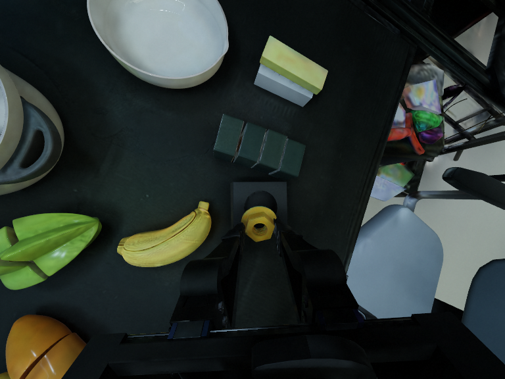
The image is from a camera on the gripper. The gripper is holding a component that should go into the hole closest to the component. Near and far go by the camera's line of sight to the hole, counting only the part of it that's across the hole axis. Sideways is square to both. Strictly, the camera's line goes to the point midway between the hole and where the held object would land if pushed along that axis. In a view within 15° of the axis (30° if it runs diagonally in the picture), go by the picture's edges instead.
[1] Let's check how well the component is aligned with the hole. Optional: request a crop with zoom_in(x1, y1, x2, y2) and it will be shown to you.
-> zoom_in(210, 180, 310, 280)
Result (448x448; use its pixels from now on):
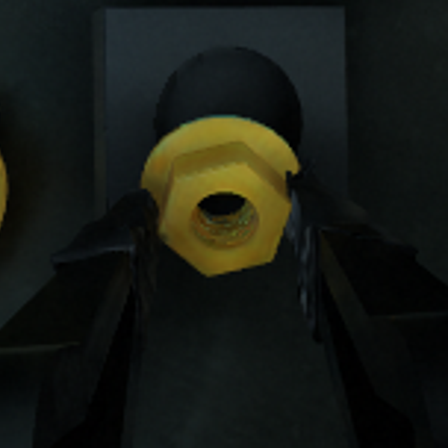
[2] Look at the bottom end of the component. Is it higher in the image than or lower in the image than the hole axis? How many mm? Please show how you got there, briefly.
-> Leading end at [221, 188], hole at [230, 122]
Gap along the axis ≈ 15.0 mm
Pushed straight in, it lands at [204, 177]
Its miss has a component of 60.5 px toward the bottom of the picture
Scale that way ≈ 4.32 px/mm
Offset = 60.5 / 4.32 = 14.0 mm
So: 14.0 mm lower
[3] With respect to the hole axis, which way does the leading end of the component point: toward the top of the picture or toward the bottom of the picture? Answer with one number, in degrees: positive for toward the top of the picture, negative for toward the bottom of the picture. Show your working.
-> Leading end at [221, 188]
10 mm back along its center line: [223, 214]
If it were straight, that would be at [234, 196]
The difference has a component of 21.6 px toward the bottom of the picture
At about 5.07 px/mm, that's 21.6 / 5.07 = 4.3 mm
Its rear end leans asin(4.3 / 10) = 25° that way, so its leading end points toward the top of the picture
So: 25
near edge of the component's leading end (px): [148, 155]
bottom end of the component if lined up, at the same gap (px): [249, 128]
